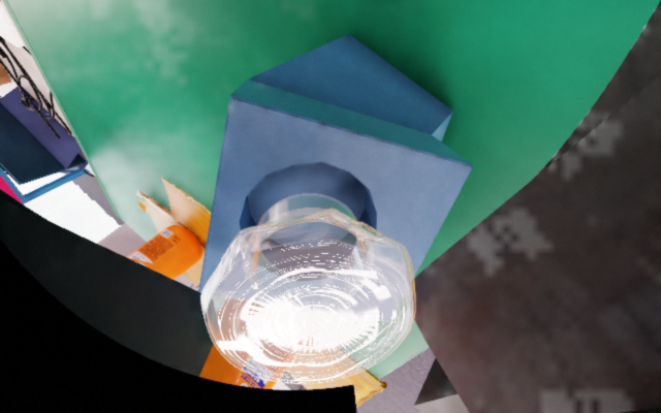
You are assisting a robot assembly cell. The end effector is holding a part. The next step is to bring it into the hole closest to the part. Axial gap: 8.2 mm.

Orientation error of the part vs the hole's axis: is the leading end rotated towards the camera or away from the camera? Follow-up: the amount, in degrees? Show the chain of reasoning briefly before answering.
Leading end at (308, 238)
30 mm back along its center line: (312, 294)
If it were straight, that would be at (312, 290)
The difference has a component of 3.7 px away from the camera
At about 2.36 px/mm, that's 3.7 / 2.36 = 1.6 mm
Its rear end leans asin(1.6 / 30) = 3° that way, so its leading end points towards the camera
=> towards, 3 deg
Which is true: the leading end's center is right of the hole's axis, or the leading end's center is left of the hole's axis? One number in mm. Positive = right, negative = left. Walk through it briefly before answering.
Leading end at (308, 238), hole at (309, 227)
Gap along the axis ≈ 8.2 mm
Pushed straight in, it lands at (307, 227)
Its miss has a component of 2.1 px left
Scale that way ≈ 2.37 px/mm
Offset = 2.1 / 2.37 = 0.9 mm
=> -0.9
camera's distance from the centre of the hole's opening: 13.7 cm
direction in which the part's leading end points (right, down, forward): [-0.10, -0.51, 0.85]
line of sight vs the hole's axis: 32 deg
